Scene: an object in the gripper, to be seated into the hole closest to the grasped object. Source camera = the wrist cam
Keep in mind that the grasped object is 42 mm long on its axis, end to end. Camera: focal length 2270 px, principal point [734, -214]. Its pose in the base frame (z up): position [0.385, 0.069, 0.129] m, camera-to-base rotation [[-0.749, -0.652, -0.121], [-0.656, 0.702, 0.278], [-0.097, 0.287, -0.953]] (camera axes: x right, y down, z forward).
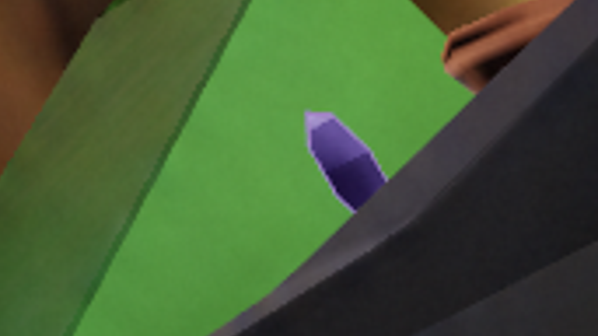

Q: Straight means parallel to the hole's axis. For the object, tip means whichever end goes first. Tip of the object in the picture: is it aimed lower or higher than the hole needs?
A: higher
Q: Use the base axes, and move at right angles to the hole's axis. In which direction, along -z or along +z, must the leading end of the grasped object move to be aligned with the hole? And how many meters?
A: -z, 0.0069 m
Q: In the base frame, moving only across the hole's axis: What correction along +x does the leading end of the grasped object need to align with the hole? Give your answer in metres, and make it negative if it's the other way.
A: -0.0037
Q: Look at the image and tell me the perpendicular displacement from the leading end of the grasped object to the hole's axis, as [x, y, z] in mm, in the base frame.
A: [-3.7, -0.9, -6.9]
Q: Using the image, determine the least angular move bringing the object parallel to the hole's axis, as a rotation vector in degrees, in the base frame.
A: [2, 1, 4]
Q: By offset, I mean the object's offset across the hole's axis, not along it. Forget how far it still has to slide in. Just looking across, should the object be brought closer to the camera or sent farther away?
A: farther away
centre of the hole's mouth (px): [353, 172]
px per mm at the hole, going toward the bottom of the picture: 15.5
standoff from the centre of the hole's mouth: 0.0168 m
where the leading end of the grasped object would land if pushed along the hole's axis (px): [269, 196]
